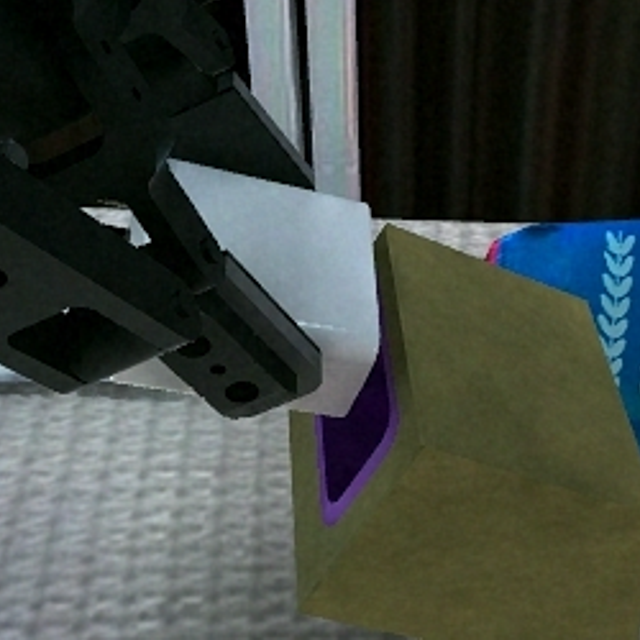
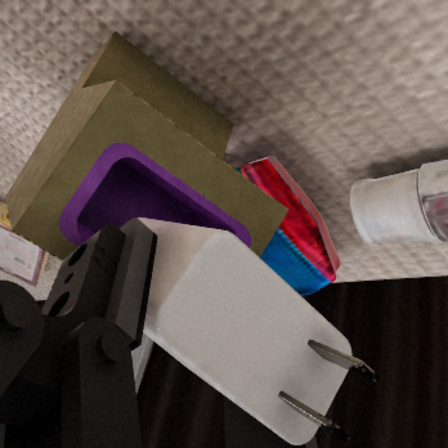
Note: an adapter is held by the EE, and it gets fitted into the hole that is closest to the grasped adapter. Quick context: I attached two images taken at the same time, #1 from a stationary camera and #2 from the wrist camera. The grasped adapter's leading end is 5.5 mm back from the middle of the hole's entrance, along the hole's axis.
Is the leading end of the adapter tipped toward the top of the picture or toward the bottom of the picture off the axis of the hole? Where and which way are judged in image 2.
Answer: Down

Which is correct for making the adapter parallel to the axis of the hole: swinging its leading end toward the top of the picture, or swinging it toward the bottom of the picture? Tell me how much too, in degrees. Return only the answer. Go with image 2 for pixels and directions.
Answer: Up, 8°

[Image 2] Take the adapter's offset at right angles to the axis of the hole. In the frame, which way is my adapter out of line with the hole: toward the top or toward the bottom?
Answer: bottom

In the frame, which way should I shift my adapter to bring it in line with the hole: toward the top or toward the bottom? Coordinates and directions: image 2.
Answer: top

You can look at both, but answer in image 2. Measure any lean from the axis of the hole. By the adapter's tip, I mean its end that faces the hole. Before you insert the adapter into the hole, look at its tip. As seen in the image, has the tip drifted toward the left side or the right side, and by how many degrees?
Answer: The left side, 5 degrees

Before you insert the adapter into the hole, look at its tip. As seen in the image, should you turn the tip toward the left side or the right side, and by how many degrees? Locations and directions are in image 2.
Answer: The right side, 5 degrees

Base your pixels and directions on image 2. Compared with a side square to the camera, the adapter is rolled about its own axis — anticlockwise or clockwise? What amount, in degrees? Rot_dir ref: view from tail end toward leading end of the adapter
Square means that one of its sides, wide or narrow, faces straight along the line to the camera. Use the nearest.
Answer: Clockwise, 13°

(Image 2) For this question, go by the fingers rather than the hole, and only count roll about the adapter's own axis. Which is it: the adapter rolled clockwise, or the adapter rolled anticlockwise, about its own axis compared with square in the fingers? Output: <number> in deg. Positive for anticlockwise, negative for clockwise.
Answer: 0

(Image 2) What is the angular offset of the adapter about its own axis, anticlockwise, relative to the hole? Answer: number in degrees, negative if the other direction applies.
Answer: -7

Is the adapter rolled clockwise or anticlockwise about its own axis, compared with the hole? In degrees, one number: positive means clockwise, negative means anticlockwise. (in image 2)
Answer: 7
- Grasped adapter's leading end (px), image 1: (355, 307)
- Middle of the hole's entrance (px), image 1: (351, 388)
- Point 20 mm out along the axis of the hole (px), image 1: (269, 362)
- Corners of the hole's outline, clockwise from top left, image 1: (371, 274), (393, 426), (328, 514), (316, 356)
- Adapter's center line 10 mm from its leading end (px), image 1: (312, 298)
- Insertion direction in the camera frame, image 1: [0.82, 0.34, 0.47]
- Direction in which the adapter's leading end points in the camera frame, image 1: [0.89, 0.21, 0.40]
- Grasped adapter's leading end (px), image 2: (167, 293)
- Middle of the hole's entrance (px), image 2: (161, 232)
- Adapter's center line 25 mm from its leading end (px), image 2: (207, 313)
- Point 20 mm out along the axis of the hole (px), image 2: (185, 249)
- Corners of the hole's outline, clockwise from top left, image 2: (122, 149), (243, 235), (197, 310), (68, 229)
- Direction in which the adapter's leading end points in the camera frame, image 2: [-0.38, 0.09, 0.92]
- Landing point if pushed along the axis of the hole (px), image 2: (161, 287)
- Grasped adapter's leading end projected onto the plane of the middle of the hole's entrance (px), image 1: (377, 314)

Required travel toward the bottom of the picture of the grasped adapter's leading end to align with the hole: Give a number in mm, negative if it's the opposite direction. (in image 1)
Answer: 18

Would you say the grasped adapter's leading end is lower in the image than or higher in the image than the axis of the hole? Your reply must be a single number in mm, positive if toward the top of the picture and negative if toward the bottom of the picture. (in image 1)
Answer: 18

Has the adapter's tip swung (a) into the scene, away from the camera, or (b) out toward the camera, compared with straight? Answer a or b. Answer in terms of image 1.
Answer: b
